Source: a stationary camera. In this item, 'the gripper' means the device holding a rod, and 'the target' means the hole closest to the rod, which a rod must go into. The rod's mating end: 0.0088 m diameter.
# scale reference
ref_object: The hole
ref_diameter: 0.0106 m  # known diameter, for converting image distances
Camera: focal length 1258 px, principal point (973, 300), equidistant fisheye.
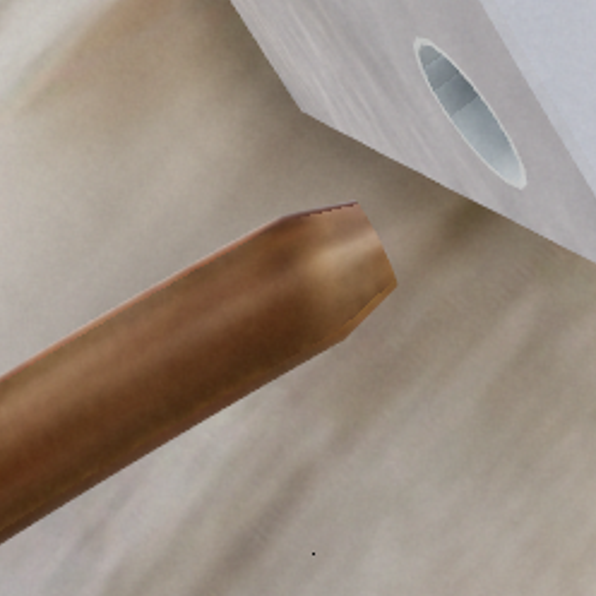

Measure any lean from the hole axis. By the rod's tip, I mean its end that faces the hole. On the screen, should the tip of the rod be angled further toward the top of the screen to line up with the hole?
Yes
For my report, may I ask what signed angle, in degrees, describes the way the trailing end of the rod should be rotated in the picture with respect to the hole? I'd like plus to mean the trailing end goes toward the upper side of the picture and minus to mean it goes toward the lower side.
-11°
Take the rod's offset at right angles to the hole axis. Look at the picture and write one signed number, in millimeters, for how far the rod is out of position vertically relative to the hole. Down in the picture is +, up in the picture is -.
+2.8 mm
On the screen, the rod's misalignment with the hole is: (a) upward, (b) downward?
(b) downward
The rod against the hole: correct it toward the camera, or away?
toward the camera
